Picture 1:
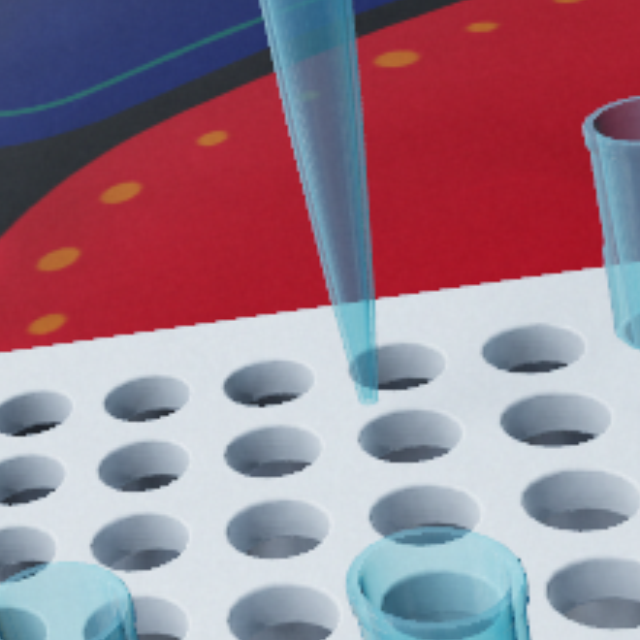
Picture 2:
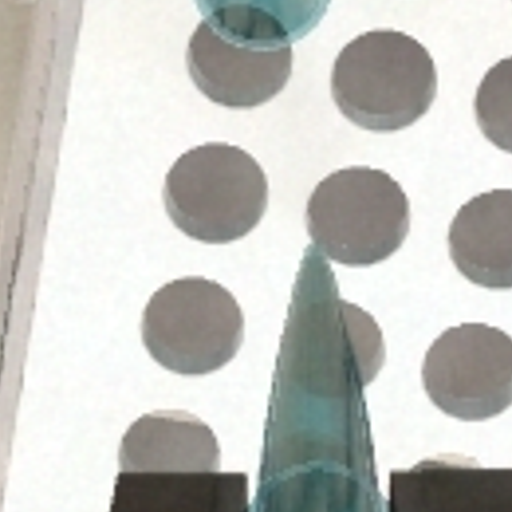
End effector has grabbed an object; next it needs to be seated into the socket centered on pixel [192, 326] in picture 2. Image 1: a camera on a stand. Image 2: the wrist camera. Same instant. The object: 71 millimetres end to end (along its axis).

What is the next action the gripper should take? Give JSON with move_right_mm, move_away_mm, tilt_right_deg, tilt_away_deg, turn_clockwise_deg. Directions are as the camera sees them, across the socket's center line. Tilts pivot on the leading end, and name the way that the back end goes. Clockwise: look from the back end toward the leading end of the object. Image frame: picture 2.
{"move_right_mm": -8.9, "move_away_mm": 6.7, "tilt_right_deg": 0, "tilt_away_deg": 3, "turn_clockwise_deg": 0}
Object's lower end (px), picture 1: (368, 401)
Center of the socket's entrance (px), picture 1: (268, 381)
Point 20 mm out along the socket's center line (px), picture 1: (222, 181)
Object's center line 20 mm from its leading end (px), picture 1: (334, 183)
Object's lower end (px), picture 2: (315, 251)
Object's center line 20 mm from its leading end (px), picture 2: (316, 341)
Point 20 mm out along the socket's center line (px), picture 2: (184, 434)
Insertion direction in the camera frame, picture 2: [0.00, -0.24, 0.97]
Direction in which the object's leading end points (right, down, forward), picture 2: [0.00, -0.20, 0.98]
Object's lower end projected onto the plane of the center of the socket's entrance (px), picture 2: (314, 243)
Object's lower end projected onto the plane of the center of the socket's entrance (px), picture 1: (372, 419)
